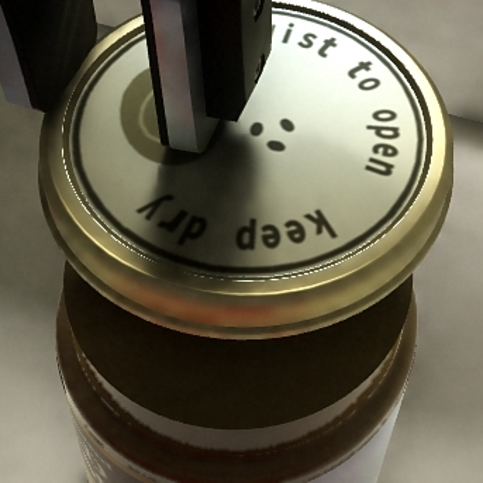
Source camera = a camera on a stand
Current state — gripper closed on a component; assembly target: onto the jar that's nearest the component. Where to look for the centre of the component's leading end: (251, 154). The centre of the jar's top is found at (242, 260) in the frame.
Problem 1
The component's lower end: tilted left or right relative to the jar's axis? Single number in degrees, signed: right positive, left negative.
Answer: 1
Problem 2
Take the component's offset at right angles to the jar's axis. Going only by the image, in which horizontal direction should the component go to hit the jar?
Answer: Leftward
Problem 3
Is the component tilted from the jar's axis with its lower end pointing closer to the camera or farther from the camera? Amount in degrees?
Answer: 0°
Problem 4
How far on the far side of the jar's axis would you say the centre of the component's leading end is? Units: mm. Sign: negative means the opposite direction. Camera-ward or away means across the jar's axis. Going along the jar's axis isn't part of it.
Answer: 7.6
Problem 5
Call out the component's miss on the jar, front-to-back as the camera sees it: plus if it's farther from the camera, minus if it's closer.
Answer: +7.6 mm
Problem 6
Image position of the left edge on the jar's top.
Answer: (63, 258)
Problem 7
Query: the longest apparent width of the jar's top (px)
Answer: 351 px
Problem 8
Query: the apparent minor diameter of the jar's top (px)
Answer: 299 px
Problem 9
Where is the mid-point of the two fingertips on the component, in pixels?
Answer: (125, 93)
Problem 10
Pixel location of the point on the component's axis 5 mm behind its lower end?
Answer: (251, 136)
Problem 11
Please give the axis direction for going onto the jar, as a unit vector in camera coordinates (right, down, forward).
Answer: [-0.10, 0.70, 0.71]
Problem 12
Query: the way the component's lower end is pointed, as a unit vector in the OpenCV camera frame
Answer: [-0.10, 0.69, 0.71]
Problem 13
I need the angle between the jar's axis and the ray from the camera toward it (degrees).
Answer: 33°
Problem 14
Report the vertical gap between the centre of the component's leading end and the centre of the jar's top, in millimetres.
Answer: 22.8 mm
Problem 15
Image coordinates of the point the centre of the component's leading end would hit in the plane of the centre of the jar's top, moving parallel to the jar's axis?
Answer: (248, 227)
